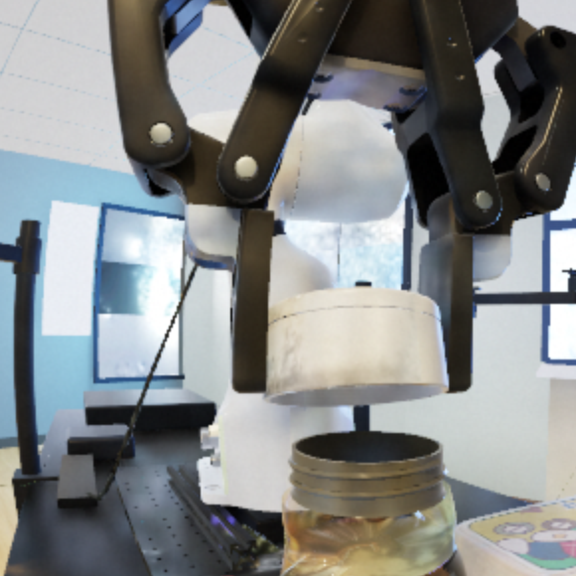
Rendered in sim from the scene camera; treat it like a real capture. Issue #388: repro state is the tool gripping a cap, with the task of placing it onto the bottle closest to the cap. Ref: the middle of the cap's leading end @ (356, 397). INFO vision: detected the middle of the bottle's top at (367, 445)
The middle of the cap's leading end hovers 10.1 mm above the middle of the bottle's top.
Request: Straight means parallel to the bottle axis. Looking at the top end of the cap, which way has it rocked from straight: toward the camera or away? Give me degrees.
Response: Away from the camera, 13°
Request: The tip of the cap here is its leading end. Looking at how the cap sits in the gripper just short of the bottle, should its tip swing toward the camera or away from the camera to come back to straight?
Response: Its tip should swing 13° away from the camera.
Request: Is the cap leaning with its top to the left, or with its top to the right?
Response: Top to the left
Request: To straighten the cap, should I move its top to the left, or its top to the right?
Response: Top to the right
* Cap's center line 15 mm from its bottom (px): (352, 330)
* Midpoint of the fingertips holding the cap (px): (349, 393)
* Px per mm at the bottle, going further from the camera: 1.0
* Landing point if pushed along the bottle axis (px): (356, 442)
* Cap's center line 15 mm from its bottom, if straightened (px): (356, 328)
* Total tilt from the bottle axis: 14°
